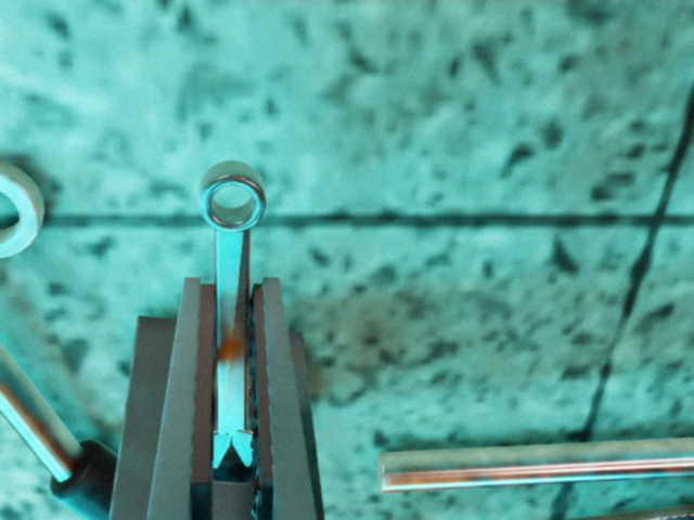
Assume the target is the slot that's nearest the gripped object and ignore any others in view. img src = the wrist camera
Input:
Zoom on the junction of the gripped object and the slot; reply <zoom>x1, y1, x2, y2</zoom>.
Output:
<zoom>110, 220, 400, 510</zoom>
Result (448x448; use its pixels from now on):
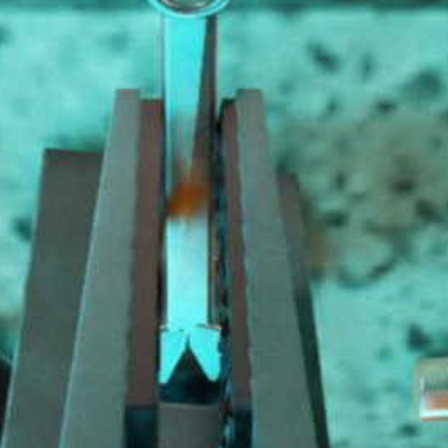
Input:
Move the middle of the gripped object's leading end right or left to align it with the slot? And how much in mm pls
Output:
right, 3.4 mm
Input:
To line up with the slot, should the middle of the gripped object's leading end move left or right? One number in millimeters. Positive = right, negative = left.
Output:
+3.4
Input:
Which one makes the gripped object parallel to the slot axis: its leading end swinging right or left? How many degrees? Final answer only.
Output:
left, 9°
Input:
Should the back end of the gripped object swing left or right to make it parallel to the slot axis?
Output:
right
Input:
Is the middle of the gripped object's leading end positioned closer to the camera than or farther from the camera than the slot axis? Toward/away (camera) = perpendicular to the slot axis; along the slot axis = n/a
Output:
closer
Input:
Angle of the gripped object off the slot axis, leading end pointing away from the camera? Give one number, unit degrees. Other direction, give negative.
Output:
0
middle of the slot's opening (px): (206, 389)
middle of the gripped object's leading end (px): (187, 373)
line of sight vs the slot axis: 42°
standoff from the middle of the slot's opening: 5.4 mm
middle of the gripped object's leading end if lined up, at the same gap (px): (211, 366)
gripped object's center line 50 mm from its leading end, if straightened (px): (243, 124)
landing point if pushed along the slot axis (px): (182, 396)
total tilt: 9°
